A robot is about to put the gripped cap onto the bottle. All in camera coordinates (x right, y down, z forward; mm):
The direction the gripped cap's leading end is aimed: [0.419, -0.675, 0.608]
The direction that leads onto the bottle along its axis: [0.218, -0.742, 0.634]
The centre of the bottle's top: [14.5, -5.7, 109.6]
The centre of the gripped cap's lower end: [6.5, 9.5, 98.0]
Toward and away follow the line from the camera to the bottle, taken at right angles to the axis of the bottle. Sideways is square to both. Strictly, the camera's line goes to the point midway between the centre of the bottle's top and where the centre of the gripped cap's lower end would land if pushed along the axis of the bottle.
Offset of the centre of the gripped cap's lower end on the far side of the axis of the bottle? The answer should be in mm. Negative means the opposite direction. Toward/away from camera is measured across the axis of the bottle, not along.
1.2
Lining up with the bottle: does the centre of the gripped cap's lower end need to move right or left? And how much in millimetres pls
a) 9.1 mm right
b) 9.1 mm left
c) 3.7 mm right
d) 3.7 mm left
c
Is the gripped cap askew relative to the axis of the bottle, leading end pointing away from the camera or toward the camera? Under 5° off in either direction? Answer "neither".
neither
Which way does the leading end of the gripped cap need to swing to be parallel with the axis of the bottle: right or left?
left
